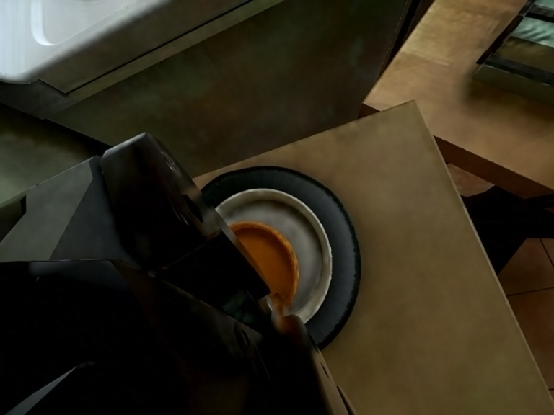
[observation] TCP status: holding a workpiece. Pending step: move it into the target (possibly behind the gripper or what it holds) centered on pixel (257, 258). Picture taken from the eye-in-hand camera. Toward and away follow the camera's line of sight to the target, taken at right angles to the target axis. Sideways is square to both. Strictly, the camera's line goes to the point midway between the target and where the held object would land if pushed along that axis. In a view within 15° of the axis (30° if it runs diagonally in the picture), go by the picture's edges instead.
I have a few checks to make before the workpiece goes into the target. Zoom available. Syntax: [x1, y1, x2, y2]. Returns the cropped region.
[150, 95, 470, 415]
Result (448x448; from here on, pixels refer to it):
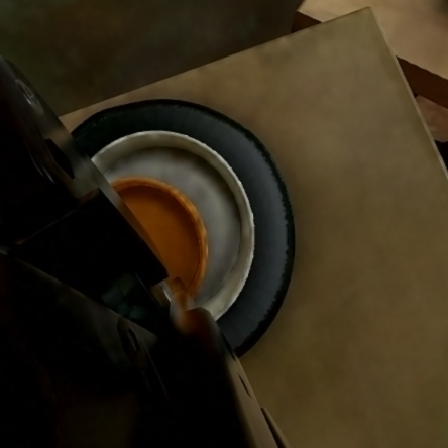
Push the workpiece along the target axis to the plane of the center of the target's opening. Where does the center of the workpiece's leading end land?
(147, 242)
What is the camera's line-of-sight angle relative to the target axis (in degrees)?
20
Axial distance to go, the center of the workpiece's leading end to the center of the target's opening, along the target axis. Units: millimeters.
5 mm
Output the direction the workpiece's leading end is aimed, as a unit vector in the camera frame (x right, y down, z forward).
[0.24, 0.12, 0.96]
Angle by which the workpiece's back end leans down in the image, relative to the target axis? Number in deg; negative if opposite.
0
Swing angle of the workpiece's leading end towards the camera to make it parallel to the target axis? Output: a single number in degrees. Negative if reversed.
-1
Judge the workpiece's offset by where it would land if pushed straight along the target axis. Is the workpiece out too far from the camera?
Yes
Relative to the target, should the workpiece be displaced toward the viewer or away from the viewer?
Toward the viewer
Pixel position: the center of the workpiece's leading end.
(143, 244)
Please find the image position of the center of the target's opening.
(149, 228)
